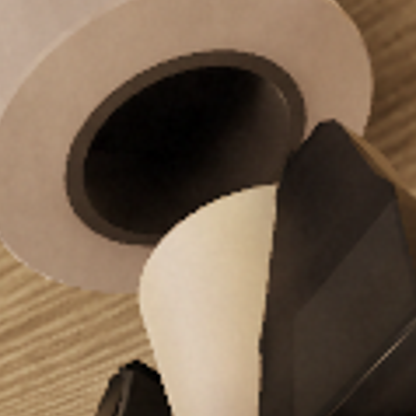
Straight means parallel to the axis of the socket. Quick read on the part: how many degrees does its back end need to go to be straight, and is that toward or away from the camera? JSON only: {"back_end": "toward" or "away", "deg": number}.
{"back_end": "away", "deg": 6}
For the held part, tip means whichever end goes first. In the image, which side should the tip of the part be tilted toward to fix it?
Left
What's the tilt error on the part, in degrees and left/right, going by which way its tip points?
3° right
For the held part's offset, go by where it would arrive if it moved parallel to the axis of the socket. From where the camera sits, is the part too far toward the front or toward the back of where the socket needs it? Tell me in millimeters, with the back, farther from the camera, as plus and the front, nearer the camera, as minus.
+2 mm
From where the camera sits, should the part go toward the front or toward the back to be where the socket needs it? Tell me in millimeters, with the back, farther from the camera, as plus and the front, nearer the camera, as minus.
-2 mm
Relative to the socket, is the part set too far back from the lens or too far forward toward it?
Too far back from the lens, 2 mm.
